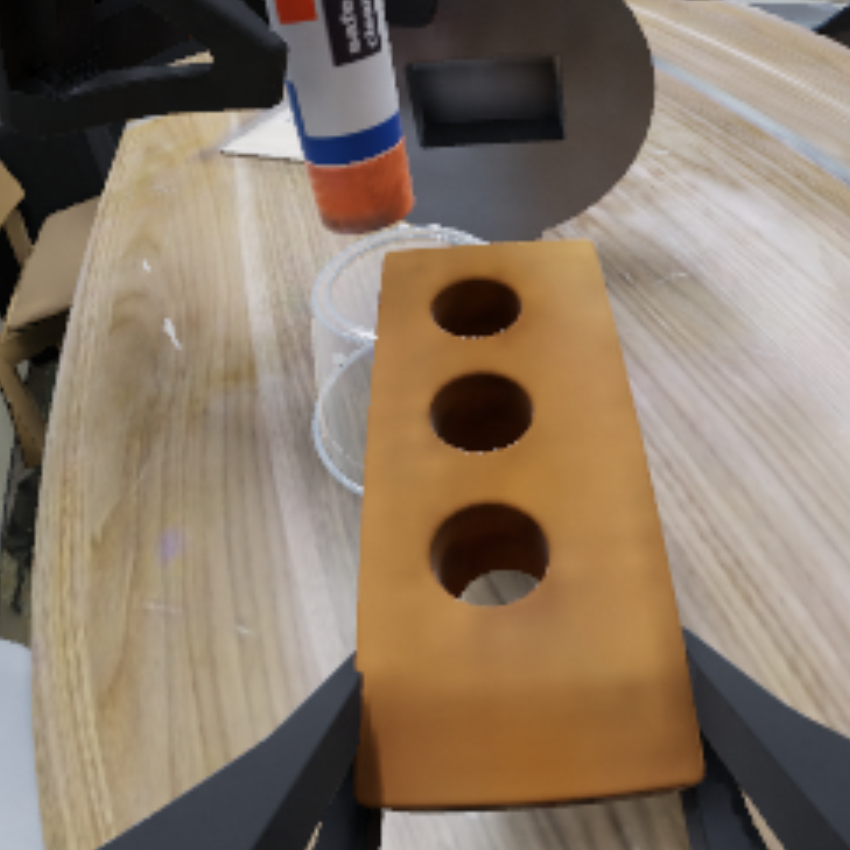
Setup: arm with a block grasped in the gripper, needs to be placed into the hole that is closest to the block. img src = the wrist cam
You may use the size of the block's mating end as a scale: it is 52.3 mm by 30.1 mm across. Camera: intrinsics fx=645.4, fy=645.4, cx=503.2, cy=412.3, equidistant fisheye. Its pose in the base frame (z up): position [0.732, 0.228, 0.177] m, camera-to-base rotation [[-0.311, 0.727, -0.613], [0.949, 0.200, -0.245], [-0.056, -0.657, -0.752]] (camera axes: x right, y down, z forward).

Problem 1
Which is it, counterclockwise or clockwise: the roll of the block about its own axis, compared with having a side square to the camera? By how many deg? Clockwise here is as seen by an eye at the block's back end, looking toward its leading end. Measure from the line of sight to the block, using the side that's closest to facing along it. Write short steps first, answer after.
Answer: Across its leading end, its midline runs from (392, 294) to (596, 282)
Square to the camera, that would run from (392, 295) to (596, 281)
So it's rolled about 1° clockwise
=> clockwise, 1 deg
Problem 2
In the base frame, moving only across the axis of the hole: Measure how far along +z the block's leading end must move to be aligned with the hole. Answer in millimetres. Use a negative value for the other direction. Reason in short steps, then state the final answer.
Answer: Move right ≈ -0.1 mm, along [-0.34, 0.94, -0.03]
Move farther from the camera ≈ -13.2 mm, along [0.01, -0.03, -1.00]
z: -0.1 × -0.03 + -13.2 × -1.0 = 13.2 mm
=> 13.2
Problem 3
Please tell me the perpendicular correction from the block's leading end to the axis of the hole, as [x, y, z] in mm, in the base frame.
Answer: [-0.1, 0.3, 13.2]
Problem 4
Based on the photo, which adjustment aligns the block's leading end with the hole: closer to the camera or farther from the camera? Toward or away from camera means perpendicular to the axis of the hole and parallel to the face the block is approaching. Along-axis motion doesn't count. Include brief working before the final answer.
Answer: Leading end at (494, 287), hole at (487, 102)
Gap along the axis ≈ 94.6 mm
Pushed straight in, it lands at (488, 134)
Its miss has a component of 32.3 px farther from the camera
Scale that way ≈ 2.45 px/mm
Offset = 32.3 / 2.45 = 13.2 mm
=> closer
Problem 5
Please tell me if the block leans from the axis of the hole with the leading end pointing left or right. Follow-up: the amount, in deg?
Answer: left, 1 deg
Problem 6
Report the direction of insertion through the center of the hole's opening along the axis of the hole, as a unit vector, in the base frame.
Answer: [-0.94, -0.34, 0.00]
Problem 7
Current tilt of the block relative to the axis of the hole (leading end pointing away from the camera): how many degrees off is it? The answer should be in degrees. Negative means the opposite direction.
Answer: -4
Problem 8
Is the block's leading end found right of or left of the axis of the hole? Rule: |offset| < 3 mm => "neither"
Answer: neither
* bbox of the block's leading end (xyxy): [383, 236, 601, 335]
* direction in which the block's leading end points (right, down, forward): [-0.05, -0.80, 0.60]
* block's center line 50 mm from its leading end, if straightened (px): (501, 443)
